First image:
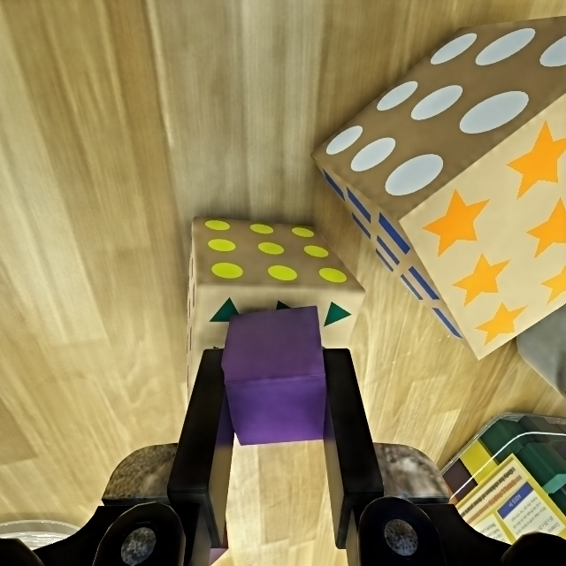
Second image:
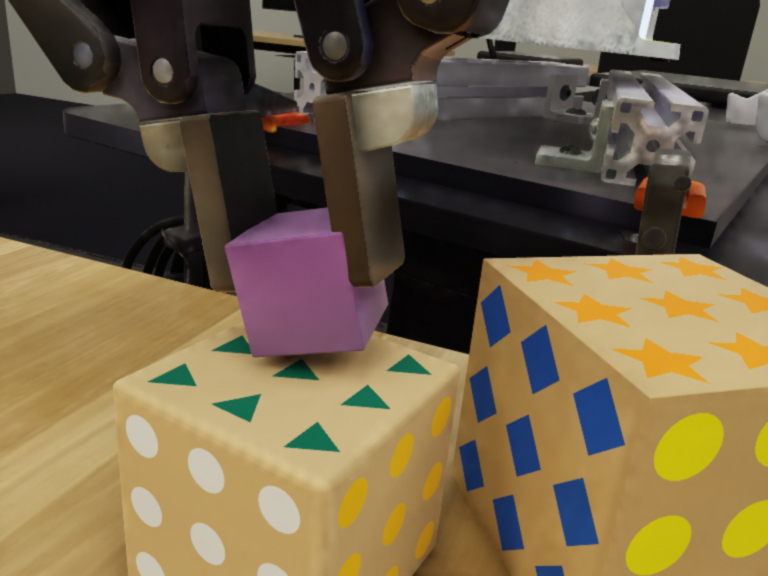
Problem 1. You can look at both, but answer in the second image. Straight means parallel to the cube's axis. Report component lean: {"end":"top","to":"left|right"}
{"end":"top","to":"left"}

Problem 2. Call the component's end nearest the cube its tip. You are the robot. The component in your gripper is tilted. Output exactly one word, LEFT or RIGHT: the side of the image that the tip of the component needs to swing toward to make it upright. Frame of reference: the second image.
LEFT

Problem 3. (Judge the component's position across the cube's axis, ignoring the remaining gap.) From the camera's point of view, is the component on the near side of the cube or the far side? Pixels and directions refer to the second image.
The far side.

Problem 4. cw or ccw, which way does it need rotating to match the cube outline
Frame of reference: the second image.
cw

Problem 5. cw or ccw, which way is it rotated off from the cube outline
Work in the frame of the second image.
ccw

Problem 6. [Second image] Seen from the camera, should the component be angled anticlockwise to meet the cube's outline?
No

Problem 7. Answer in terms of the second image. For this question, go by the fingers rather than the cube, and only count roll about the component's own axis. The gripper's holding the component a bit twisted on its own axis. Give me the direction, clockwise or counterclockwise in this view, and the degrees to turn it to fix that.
Clockwise, 8°

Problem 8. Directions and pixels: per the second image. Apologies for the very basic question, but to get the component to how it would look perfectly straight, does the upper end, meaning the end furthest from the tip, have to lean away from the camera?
No

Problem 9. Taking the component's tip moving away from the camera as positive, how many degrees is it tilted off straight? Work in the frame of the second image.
-4°

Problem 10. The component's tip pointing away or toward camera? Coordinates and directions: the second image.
toward

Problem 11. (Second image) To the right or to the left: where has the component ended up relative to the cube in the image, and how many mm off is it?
To the right, 5.4 mm
